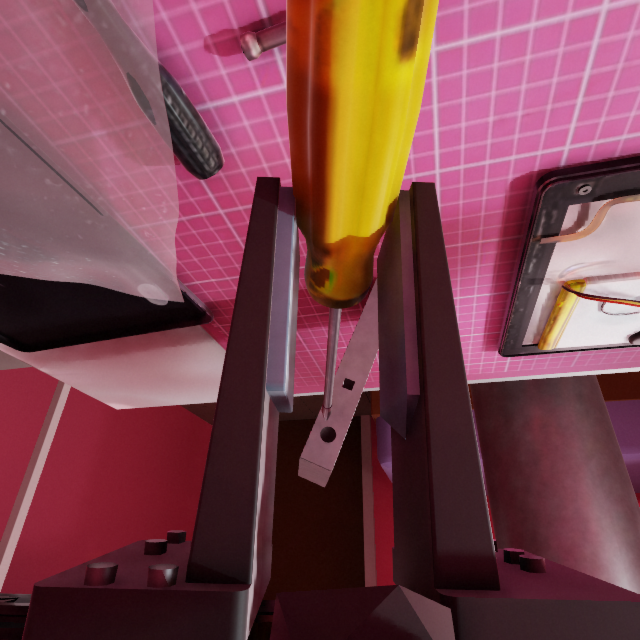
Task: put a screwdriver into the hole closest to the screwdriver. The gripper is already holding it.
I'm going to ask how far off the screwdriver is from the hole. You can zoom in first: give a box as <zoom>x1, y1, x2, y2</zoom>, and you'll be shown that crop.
<zoom>260, 370, 360, 470</zoom>
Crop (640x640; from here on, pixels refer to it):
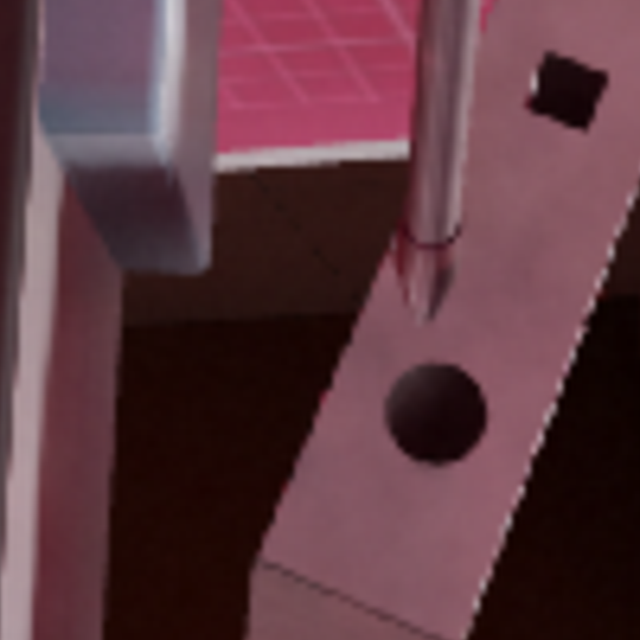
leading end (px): (423, 310)
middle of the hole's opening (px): (436, 413)
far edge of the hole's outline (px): (449, 364)
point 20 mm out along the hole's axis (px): (460, 329)
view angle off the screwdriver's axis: 20°
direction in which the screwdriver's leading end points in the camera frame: [-0.01, 0.54, 0.84]
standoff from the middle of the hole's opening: 15.7 mm
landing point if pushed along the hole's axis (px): (407, 376)
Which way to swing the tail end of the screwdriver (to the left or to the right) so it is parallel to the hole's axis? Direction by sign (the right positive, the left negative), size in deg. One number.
3
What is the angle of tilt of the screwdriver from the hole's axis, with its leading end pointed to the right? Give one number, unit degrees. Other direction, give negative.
3
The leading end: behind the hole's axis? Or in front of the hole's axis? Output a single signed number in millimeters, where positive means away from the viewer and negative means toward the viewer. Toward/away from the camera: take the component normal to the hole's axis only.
2.0
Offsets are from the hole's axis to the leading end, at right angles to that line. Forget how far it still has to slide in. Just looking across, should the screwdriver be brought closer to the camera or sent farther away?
closer
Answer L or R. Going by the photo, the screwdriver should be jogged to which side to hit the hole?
R
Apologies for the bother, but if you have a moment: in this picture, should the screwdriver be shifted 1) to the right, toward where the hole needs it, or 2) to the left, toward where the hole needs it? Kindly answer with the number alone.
1
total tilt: 4°
